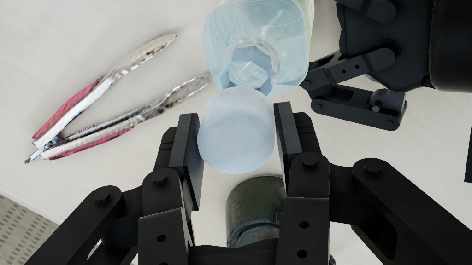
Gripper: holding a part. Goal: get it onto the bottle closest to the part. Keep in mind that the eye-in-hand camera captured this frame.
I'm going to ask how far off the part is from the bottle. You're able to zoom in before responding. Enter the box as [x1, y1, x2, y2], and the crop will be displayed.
[160, 20, 330, 190]
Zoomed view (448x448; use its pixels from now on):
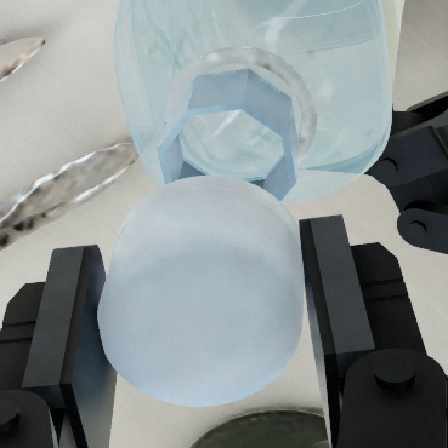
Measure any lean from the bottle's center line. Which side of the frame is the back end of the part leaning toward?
Right
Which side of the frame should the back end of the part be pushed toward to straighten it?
Left
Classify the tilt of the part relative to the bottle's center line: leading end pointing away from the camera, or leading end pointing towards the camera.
Away
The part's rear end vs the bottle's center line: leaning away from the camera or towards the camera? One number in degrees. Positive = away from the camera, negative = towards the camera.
-2
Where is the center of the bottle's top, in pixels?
(227, 166)
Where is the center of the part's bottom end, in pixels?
(209, 260)
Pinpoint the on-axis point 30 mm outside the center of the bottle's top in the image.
(213, 245)
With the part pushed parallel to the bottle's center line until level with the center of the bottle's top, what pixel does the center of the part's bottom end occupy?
(226, 167)
